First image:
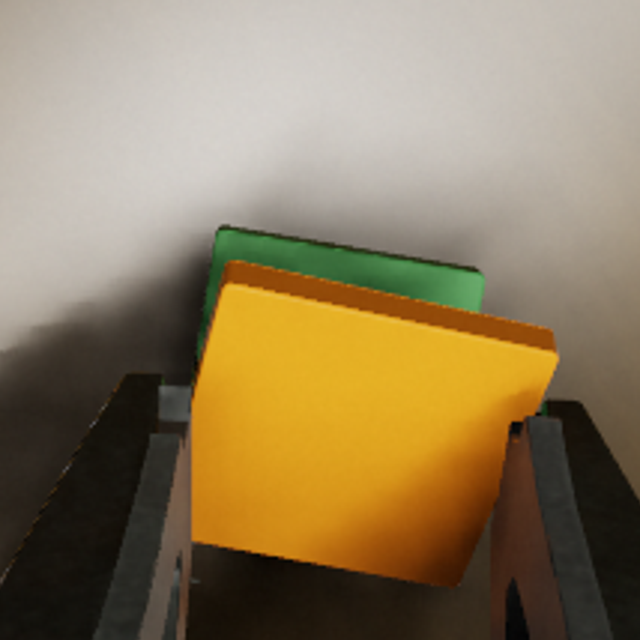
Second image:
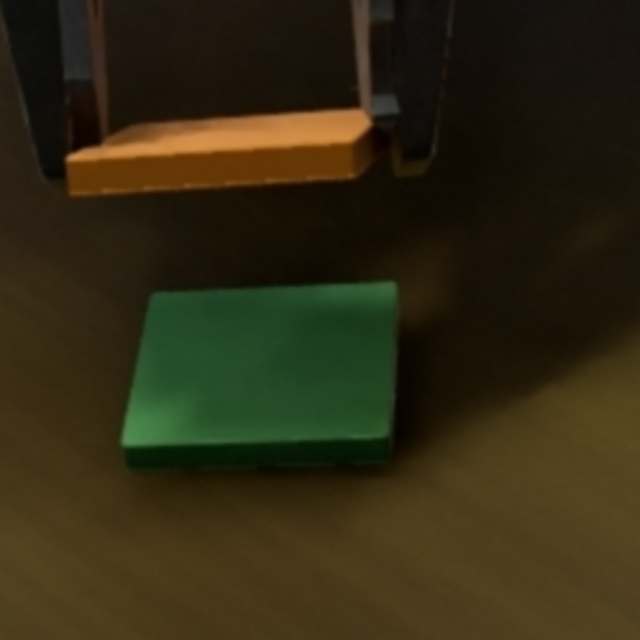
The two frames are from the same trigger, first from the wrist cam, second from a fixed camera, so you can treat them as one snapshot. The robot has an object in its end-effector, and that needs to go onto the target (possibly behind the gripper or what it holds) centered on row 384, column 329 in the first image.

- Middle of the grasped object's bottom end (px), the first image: [349, 420]
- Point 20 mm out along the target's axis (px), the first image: [344, 447]
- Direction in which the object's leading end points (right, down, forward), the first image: [-0.03, -0.60, 0.80]
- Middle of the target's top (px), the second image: [263, 360]
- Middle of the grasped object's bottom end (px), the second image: [238, 168]
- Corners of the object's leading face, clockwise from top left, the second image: [67, 197], [135, 159], [395, 142], [356, 179]
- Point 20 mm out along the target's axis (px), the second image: [240, 180]
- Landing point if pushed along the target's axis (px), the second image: [265, 378]
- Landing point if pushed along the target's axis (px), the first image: [331, 351]

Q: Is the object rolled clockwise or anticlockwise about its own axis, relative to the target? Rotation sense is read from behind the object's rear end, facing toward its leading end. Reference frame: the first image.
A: Clockwise

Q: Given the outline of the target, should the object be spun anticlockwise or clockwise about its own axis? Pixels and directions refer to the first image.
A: Anticlockwise

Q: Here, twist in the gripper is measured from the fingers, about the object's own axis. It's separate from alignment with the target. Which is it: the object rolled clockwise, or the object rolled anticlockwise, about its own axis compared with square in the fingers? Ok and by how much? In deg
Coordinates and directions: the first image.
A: 11.7 degrees clockwise

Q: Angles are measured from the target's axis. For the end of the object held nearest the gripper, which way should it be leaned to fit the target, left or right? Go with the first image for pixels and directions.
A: right

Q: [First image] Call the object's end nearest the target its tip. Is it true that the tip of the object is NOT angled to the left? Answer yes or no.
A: yes

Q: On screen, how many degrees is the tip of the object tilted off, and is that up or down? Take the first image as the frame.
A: 24.1°, up

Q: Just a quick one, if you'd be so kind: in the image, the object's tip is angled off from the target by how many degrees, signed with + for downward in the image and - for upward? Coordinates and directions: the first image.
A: -24.1°

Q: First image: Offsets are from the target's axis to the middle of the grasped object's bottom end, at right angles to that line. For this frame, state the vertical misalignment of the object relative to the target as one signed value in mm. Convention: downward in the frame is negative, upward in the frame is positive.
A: +3.0 mm

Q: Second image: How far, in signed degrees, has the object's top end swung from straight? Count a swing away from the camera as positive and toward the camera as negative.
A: +24.3°
